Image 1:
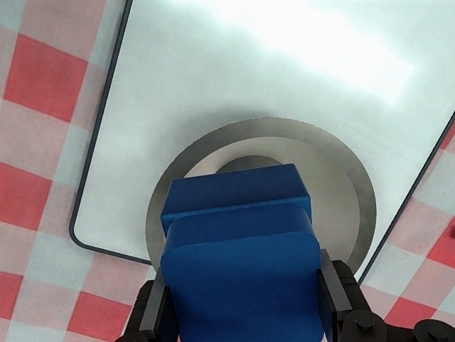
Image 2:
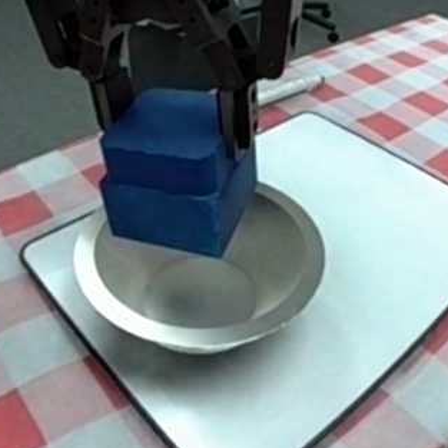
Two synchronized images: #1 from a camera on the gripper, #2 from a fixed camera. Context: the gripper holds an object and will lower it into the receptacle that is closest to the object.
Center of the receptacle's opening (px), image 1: (263, 232)
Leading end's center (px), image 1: (240, 223)
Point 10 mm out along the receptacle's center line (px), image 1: (267, 242)
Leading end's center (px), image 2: (187, 210)
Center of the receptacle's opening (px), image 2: (200, 244)
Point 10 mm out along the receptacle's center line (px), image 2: (200, 230)
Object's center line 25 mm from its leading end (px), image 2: (181, 173)
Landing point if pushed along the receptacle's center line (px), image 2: (187, 222)
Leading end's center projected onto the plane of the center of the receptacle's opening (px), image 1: (238, 215)

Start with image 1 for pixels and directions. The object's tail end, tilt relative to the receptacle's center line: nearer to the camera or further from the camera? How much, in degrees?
2 degrees further

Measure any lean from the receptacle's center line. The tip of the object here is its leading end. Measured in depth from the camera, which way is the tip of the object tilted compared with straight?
Toward the camera

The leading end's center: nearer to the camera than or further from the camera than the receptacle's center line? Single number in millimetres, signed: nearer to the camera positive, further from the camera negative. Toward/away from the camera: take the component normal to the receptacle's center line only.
15.8

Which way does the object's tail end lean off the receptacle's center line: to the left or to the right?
Left

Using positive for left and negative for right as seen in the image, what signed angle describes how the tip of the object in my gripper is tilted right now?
-5°

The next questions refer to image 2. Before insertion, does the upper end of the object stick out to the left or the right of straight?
left
